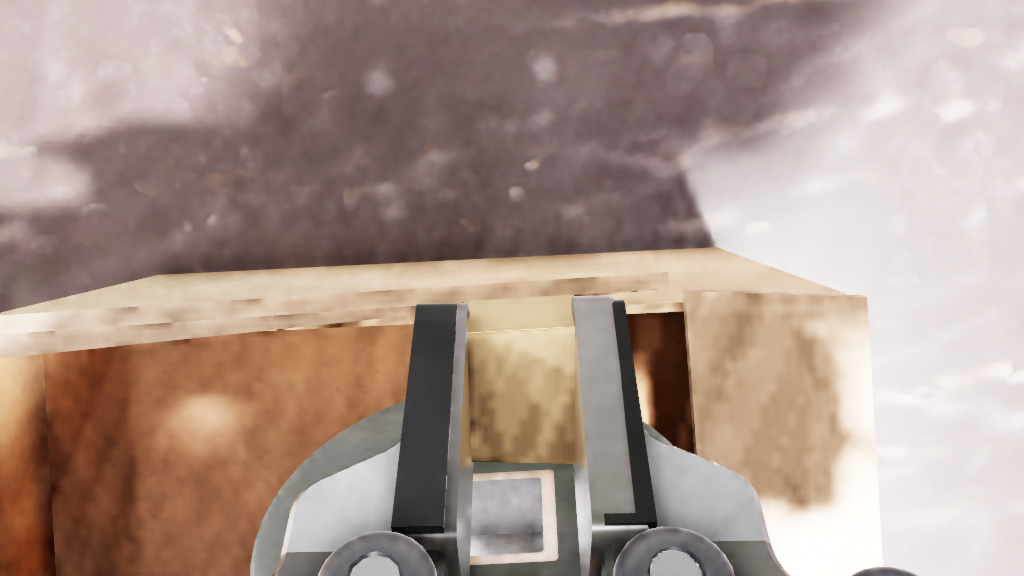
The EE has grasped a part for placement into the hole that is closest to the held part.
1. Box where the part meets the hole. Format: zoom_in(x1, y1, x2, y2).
zoom_in(360, 166, 770, 576)
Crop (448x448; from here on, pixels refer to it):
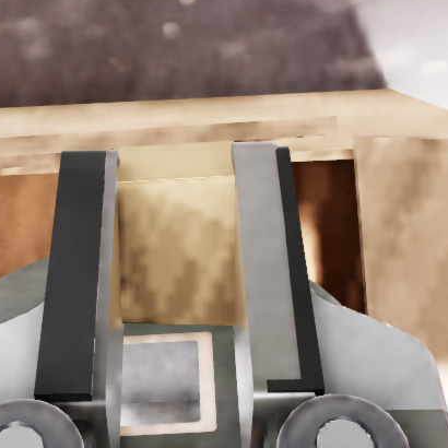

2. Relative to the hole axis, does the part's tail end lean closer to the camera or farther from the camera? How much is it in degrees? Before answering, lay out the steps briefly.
Leading end at (178, 299)
20 mm back along its center line: (181, 157)
If it were straight, that would be at (167, 173)
The difference has a component of 17.8 px farther from the camera
At about 4.18 px/mm, that's 17.8 / 4.18 = 4.3 mm
Its tail end leans asin(4.3 / 20) = 12° that way, so its leading end points closer to the camera
=> 12° farther

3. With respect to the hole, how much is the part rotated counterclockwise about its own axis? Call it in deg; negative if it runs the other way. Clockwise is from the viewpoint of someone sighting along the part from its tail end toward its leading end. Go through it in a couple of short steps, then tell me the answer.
Across its leading end, its midline runs from (112, 298) to (244, 300)
Matched to the hole, that would run from (112, 298) to (244, 300)
So it's rolled about 0°
=> 0
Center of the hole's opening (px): (131, 382)
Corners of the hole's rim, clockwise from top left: (69, 347), (198, 340), (200, 422), (58, 429)
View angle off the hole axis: 46°
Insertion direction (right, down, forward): [0.08, 0.87, 0.49]
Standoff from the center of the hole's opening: 14.2 mm
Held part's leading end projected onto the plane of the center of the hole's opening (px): (185, 377)
